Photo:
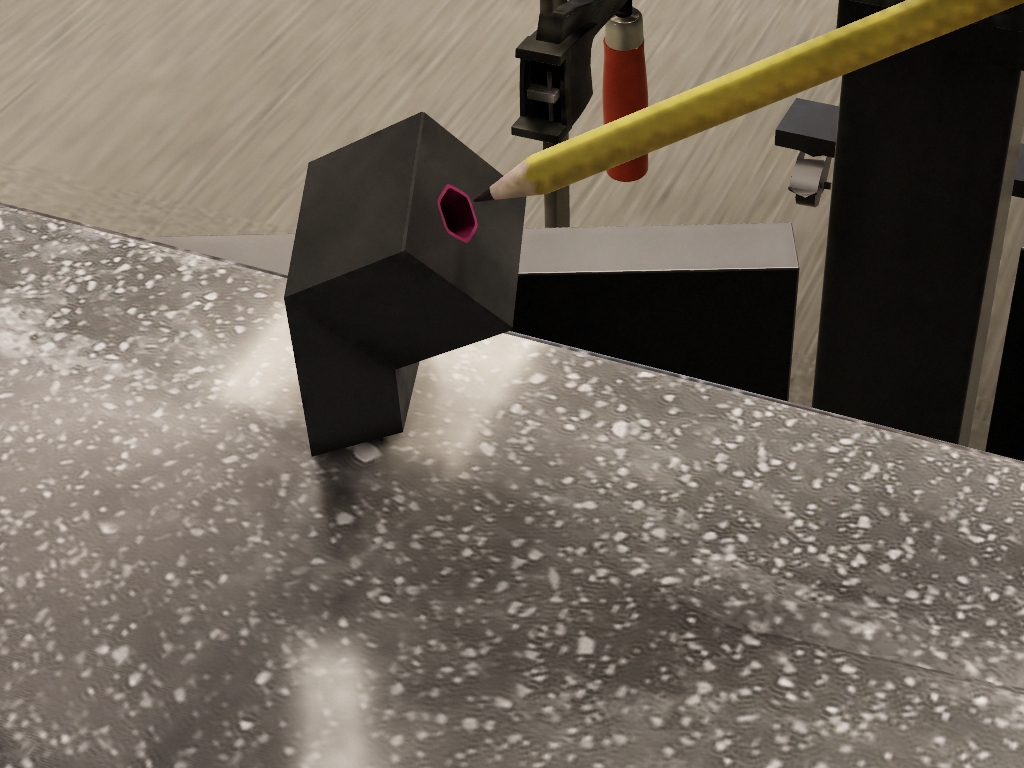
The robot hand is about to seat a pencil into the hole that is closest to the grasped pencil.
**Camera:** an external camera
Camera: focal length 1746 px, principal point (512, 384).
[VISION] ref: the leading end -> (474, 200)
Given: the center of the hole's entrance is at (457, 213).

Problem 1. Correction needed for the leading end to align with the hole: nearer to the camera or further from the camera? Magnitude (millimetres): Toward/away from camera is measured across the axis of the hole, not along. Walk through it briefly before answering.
Leading end at (474, 200), hole at (457, 213)
Gap along the axis ≈ 2.7 mm
Pushed straight in, it lands at (462, 205)
Its miss has a component of 7.3 px further from the camera
Scale that way ≈ 3.28 px/mm
Offset = 7.3 / 3.28 = 2.2 mm
=> nearer, 2.2 mm
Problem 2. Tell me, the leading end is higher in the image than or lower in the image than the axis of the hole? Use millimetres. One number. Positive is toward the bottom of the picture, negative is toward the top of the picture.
-1.0
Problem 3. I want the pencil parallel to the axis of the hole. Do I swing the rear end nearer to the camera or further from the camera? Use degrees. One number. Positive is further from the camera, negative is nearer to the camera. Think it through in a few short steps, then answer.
If it were straight, the pencil would be seen about 55° from end-on
It's seen about 69° from end-on
Its rear end leans 69 - 55 = 14° further from the camera, so its leading end points nearer to the camera
=> -14
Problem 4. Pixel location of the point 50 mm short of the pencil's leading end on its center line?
(734, 94)
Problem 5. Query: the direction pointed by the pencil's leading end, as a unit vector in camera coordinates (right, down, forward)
[-0.87, 0.31, 0.38]
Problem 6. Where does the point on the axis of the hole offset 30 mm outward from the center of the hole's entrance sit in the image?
(593, 159)
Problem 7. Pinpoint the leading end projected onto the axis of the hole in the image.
(469, 208)
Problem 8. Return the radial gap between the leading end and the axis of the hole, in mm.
2.4 mm
